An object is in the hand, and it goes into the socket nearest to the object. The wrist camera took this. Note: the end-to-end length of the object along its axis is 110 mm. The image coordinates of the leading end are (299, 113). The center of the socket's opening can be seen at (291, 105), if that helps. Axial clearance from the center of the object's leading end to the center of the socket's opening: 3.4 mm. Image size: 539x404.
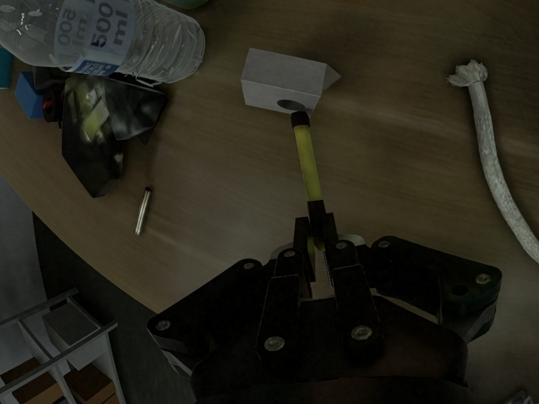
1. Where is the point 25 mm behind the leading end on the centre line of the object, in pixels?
(302, 153)
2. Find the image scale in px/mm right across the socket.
1.6
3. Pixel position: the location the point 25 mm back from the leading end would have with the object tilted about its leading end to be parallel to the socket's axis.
(291, 153)
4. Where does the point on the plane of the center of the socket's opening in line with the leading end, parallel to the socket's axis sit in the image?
(300, 108)
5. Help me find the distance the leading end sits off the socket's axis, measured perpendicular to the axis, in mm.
6
